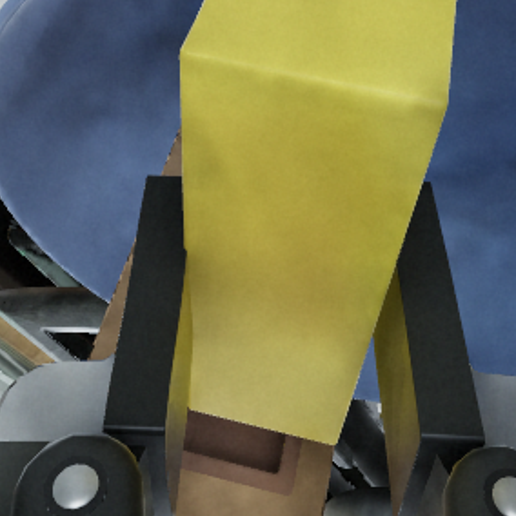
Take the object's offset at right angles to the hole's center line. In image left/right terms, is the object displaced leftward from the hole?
No
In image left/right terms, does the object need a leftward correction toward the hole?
Yes
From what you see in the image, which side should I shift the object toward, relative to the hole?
The left
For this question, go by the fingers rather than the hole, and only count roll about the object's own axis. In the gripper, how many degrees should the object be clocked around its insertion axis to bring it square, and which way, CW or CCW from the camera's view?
12° CCW
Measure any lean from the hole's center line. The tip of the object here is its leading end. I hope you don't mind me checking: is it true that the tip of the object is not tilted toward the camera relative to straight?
No
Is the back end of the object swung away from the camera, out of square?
Yes
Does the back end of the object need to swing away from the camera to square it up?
No
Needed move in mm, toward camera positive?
1.1 mm
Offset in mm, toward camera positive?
-1.1 mm
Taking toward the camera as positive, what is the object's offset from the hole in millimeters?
-1.1 mm
